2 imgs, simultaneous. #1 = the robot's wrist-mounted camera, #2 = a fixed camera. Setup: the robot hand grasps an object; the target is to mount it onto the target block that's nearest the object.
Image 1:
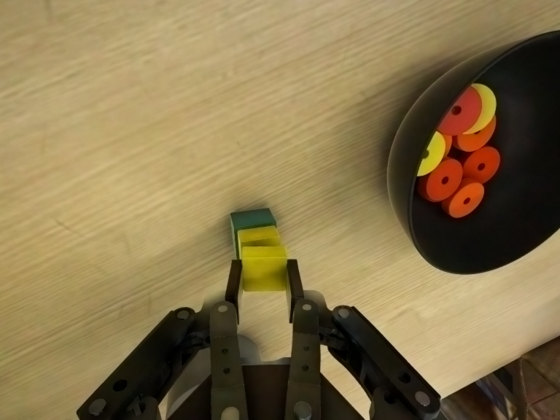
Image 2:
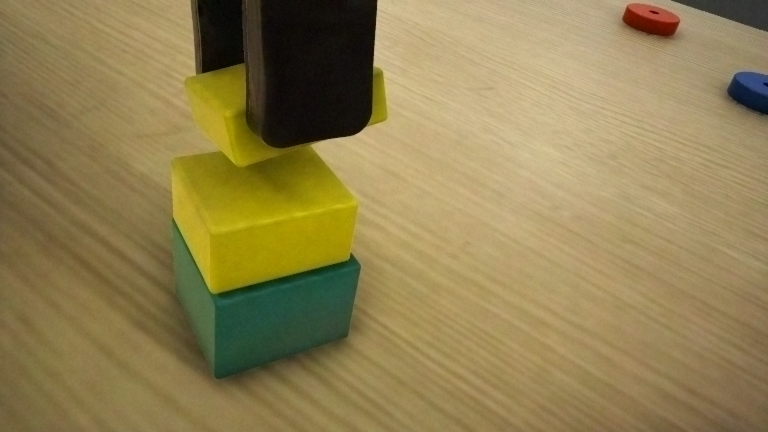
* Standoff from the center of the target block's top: 12 mm
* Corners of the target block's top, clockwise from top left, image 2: [168, 155], [306, 136], [362, 201], [211, 232]
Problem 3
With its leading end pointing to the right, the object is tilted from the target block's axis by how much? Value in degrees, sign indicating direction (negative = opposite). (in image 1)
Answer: 15
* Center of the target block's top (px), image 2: [264, 178]
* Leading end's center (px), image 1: [264, 263]
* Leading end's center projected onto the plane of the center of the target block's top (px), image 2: [285, 173]
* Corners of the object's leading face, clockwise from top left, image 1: [242, 245], [286, 245], [284, 278], [244, 279]
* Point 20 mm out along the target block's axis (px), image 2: [269, 93]
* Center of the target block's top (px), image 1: [261, 258]
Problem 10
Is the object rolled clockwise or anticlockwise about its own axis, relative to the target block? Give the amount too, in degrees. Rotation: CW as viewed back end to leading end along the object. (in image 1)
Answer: 0 degrees
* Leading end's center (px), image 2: [289, 124]
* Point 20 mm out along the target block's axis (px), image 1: [267, 276]
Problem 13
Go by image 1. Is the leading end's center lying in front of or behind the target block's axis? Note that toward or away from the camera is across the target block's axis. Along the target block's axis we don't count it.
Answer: In front
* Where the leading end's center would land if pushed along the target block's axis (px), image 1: [260, 252]
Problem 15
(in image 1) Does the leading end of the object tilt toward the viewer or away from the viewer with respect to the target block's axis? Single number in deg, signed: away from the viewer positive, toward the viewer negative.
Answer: -7
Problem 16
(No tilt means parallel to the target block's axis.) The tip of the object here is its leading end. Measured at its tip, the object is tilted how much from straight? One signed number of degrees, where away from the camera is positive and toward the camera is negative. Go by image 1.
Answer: -7°
